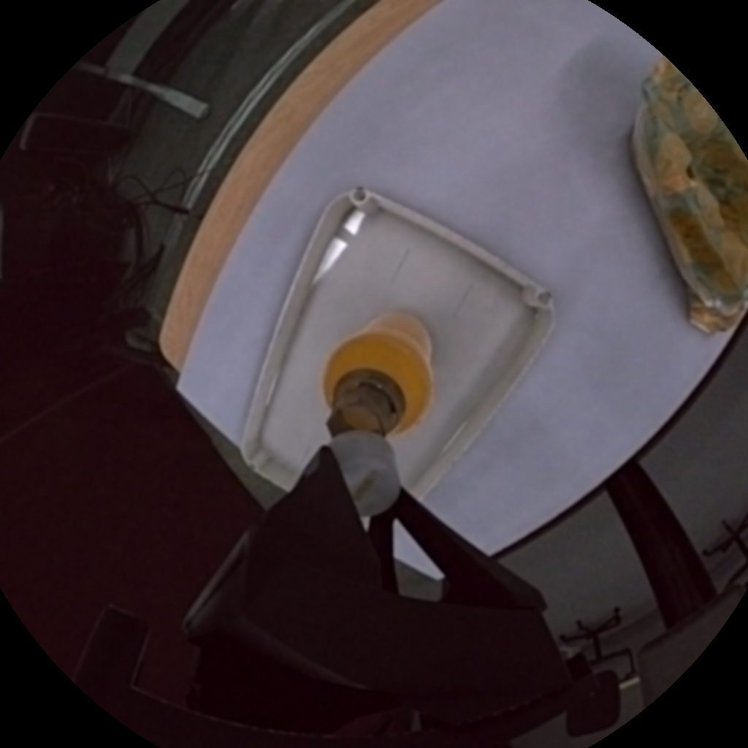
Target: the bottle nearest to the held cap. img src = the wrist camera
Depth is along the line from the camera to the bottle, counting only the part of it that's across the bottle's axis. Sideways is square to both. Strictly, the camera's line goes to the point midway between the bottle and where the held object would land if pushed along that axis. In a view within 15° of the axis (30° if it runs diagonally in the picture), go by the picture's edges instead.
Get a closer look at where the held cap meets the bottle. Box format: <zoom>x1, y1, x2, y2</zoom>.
<zoom>270, 370, 430, 530</zoom>
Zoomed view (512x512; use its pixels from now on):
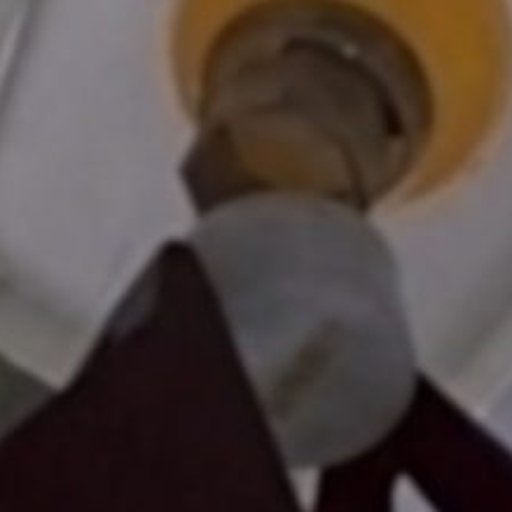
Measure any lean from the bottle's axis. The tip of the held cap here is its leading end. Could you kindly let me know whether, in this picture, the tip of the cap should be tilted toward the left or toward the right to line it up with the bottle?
The tip should be tilted toward the right.
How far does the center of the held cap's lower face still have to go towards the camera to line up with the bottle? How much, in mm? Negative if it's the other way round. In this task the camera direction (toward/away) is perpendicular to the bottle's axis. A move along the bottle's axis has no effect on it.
11
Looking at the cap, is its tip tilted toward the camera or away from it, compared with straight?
away
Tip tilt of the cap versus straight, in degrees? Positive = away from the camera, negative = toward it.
+7.9°
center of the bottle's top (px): (272, 189)
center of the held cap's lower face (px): (282, 291)
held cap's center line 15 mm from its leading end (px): (287, 366)
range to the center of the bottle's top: 12.3 cm
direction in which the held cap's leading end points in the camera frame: [-0.08, -0.34, 0.94]
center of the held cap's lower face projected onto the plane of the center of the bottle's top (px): (291, 270)
